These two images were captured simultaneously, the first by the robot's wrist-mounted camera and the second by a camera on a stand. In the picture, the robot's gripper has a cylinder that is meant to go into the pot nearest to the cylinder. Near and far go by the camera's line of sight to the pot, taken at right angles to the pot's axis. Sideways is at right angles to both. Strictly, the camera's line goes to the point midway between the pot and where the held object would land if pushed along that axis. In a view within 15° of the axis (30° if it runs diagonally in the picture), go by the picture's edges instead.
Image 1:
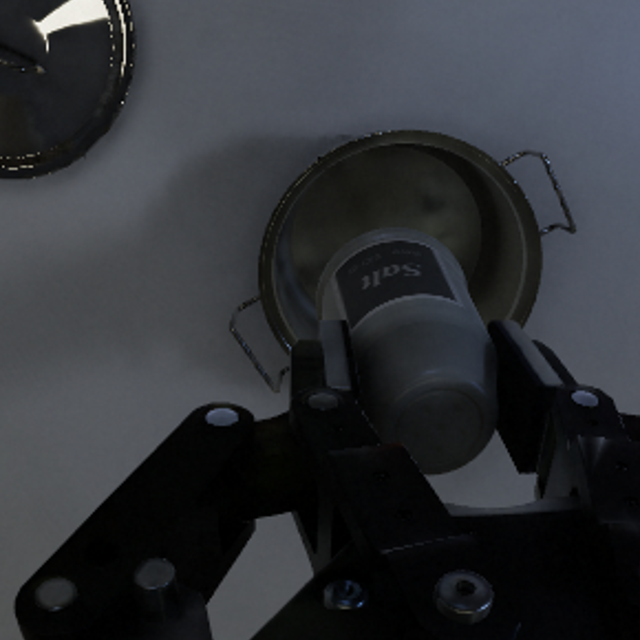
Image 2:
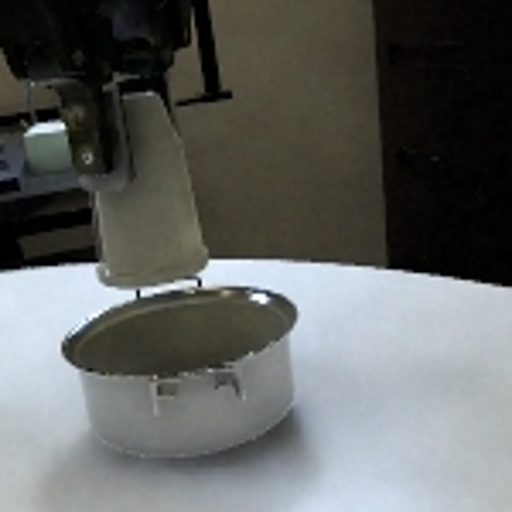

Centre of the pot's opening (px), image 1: (404, 275)
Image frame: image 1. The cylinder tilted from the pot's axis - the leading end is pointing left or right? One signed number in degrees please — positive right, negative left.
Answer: 0
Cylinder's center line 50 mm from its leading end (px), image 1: (420, 379)
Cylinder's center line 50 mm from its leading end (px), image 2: (133, 150)
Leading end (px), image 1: (391, 299)
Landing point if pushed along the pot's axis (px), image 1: (379, 268)
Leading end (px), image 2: (153, 270)
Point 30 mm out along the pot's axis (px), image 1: (421, 310)
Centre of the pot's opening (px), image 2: (179, 325)
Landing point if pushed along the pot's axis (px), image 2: (164, 333)
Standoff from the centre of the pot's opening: 27.3 mm
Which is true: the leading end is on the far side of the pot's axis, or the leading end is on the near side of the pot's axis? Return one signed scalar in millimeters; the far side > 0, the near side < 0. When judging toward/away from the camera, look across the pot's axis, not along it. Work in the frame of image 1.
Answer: -6.2
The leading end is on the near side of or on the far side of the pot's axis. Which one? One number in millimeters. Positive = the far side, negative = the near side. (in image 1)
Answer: -6.2
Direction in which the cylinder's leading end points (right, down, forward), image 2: [0.16, 0.97, 0.21]
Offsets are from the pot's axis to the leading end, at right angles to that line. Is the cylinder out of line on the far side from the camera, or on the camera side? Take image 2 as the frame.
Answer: On the camera side, 6.5 mm.
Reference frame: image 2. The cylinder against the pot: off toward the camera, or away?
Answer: toward the camera
